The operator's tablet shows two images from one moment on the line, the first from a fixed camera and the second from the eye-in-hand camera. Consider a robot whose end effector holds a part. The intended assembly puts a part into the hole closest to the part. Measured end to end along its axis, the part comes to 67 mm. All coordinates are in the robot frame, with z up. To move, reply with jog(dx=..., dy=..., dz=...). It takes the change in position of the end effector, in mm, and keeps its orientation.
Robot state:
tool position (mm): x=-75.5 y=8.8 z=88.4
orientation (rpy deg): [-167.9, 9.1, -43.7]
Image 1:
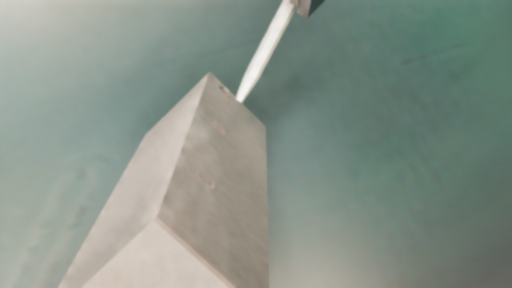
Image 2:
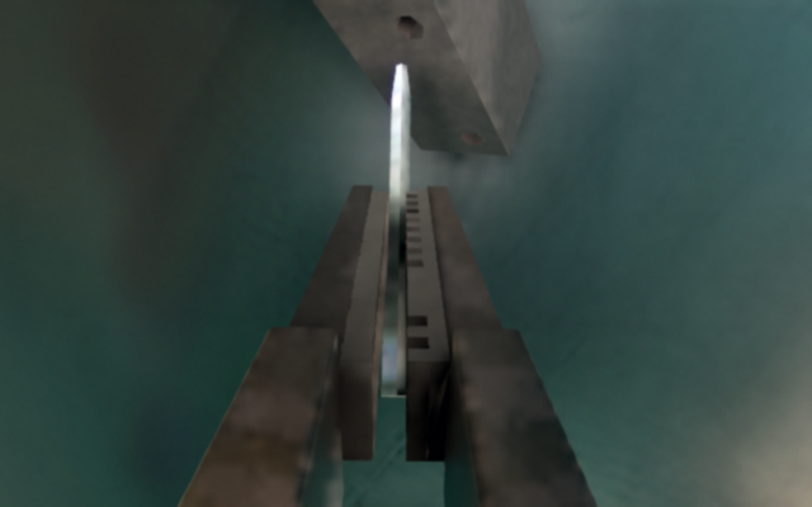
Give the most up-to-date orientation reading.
[-167.9, 9.1, -43.7]
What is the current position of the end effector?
x=-75.5 y=8.8 z=88.4
